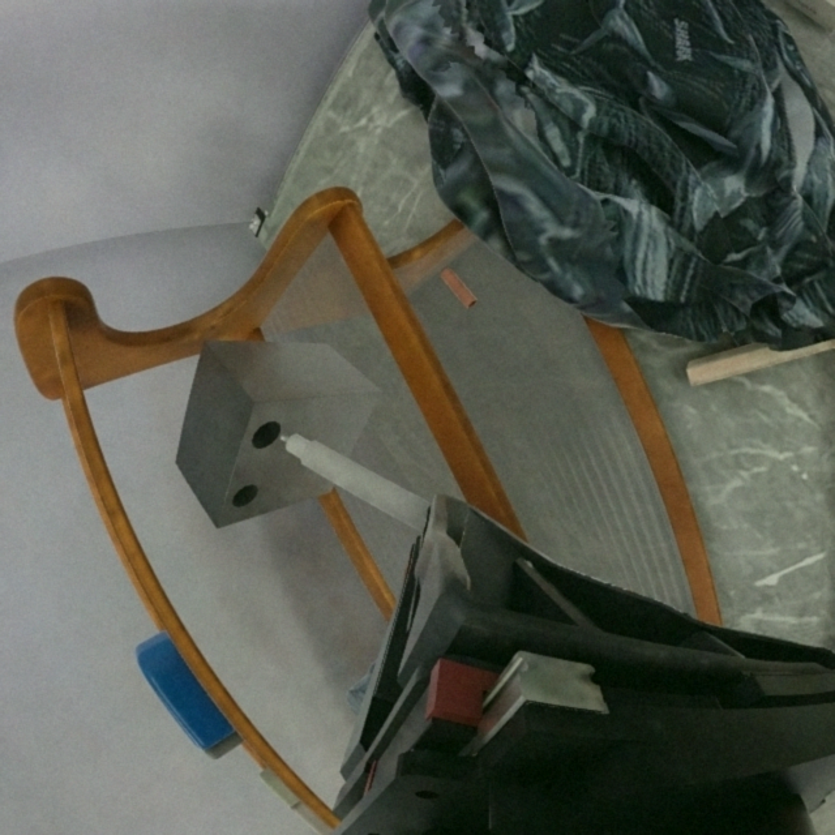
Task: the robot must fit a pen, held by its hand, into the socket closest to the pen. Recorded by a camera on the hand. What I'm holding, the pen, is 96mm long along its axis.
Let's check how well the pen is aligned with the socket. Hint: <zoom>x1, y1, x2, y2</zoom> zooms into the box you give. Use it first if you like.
<zoom>190, 360, 380, 550</zoom>
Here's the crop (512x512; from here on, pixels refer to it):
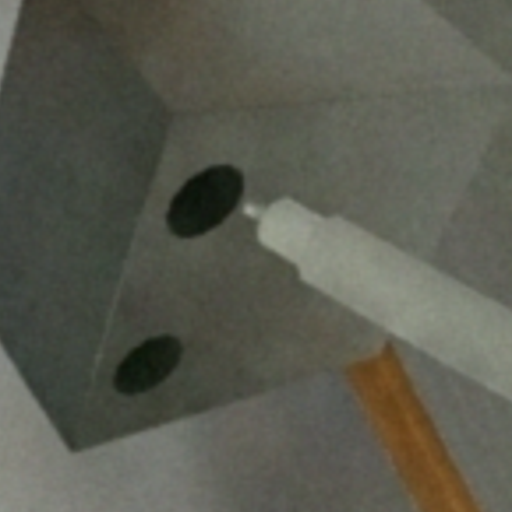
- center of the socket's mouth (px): [205, 202]
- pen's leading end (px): [246, 204]
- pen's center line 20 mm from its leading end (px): [355, 268]
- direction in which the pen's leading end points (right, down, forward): [-0.86, -0.40, 0.32]
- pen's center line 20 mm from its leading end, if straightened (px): [331, 298]
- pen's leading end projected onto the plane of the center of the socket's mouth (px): [212, 165]
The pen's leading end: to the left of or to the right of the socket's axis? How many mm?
4.3 mm right
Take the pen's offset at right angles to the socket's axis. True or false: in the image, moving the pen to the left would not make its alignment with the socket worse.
True
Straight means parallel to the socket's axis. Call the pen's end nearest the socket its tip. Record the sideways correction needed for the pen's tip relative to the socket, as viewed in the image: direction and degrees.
Right, 14.8°
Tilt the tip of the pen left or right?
Right
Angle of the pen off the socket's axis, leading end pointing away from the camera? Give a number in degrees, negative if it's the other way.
1.7
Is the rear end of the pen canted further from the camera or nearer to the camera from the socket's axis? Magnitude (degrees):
1.7° nearer
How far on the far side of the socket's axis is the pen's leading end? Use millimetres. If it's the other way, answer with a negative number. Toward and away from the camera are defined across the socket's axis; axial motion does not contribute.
-5.8
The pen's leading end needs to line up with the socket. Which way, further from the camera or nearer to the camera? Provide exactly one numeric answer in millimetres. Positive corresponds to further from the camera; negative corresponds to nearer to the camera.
5.8
